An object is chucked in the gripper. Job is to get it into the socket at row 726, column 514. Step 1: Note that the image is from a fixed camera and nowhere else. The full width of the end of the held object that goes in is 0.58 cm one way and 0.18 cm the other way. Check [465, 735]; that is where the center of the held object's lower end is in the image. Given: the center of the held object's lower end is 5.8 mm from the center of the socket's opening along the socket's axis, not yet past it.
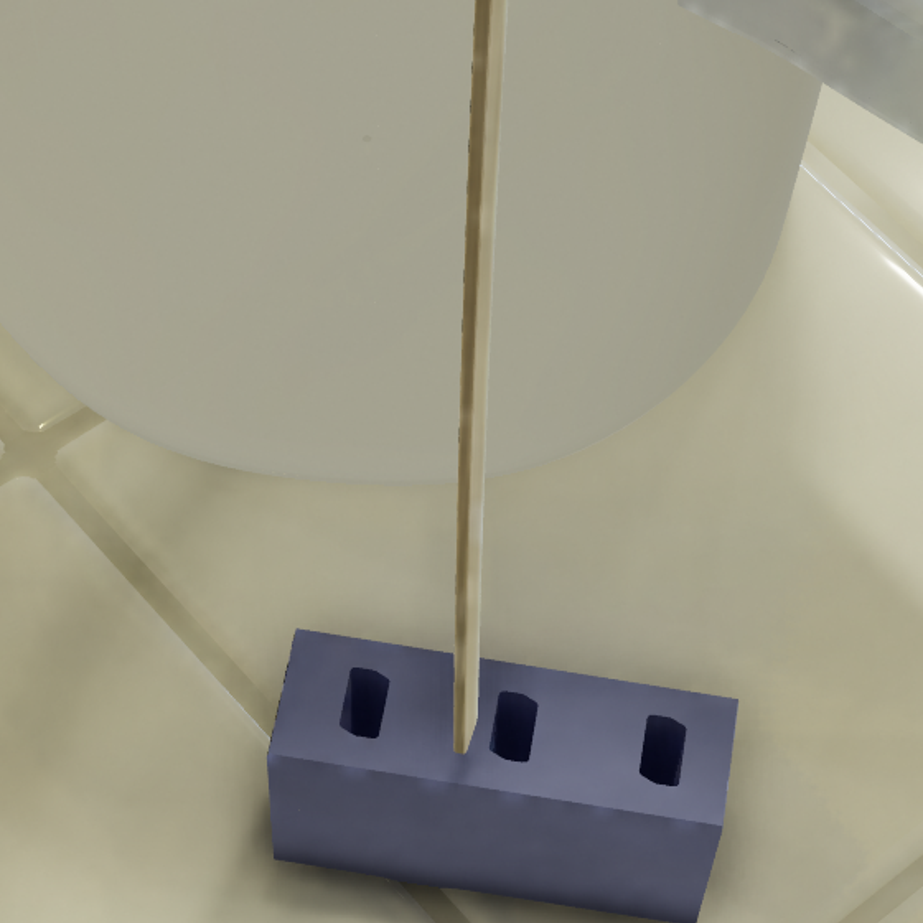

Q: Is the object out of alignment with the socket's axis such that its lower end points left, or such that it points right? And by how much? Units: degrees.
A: right, 0.6°
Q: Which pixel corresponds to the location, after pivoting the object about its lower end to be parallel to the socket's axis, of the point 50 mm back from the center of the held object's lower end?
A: [486, 460]
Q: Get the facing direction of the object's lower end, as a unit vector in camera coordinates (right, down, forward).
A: [-0.08, 0.47, 0.88]
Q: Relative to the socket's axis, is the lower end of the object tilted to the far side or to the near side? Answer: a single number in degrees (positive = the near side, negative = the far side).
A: 1.1
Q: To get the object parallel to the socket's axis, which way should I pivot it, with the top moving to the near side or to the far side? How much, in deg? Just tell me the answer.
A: near side, 1.1°
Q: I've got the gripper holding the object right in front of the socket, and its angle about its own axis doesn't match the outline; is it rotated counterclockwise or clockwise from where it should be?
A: It's rotated 7.1° clockwise from where it should be.
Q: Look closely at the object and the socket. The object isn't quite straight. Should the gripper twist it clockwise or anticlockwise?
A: anticlockwise
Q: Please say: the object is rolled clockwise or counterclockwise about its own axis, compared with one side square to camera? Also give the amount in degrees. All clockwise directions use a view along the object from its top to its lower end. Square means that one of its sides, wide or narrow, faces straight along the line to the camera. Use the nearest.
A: clockwise, 13.5°
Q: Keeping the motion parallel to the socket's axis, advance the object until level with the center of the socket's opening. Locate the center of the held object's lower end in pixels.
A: [463, 761]
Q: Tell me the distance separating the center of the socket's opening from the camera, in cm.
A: 27.5 cm
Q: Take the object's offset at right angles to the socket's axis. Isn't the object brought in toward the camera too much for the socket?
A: Yes
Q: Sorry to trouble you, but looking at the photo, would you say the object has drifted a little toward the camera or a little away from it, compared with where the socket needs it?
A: toward
